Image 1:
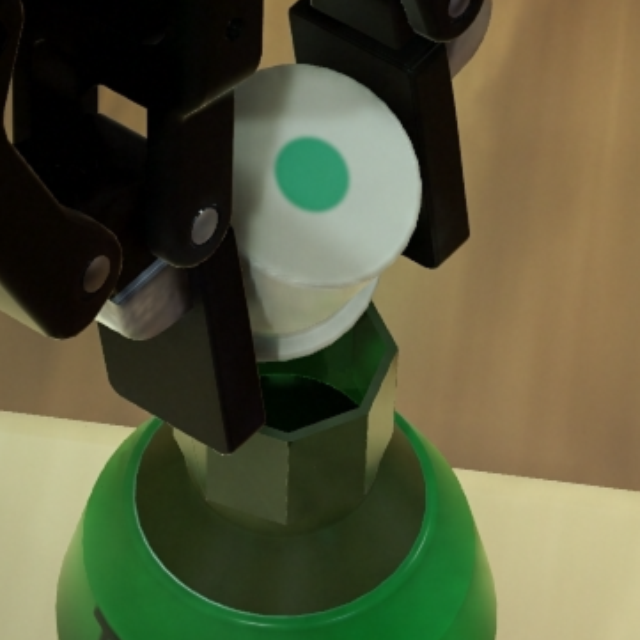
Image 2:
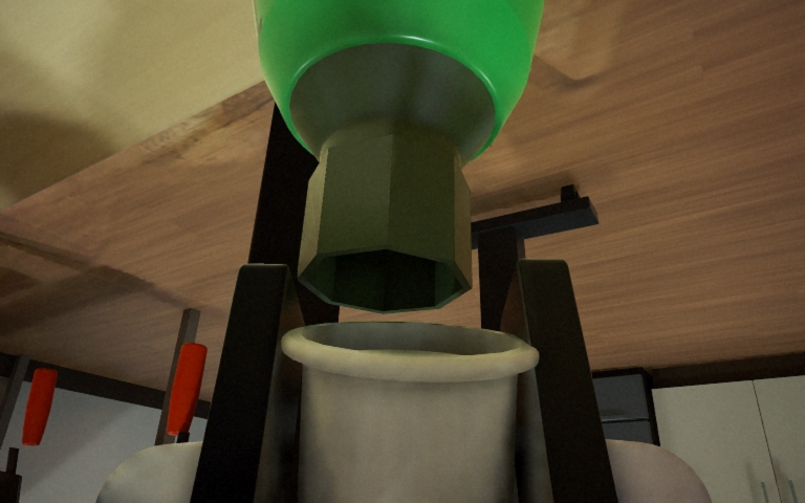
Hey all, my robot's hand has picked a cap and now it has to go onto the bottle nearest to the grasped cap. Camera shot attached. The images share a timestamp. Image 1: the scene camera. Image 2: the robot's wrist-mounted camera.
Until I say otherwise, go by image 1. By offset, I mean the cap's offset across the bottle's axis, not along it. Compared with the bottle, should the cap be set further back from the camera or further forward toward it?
Further forward
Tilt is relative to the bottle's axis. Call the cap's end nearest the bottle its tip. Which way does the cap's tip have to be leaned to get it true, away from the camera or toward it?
Toward
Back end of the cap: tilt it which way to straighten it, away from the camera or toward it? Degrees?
Away from the camera, 17.8°
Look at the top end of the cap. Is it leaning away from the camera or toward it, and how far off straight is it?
Toward the camera, 17.8 degrees
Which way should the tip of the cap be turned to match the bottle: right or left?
Right
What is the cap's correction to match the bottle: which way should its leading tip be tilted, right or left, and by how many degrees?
Right, 19.0 degrees
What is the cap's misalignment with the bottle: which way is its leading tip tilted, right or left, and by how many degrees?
Left, 19.0 degrees
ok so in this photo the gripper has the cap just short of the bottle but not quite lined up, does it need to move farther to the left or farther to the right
farther to the right
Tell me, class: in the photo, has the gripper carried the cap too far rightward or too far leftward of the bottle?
It has carried it too far leftward.
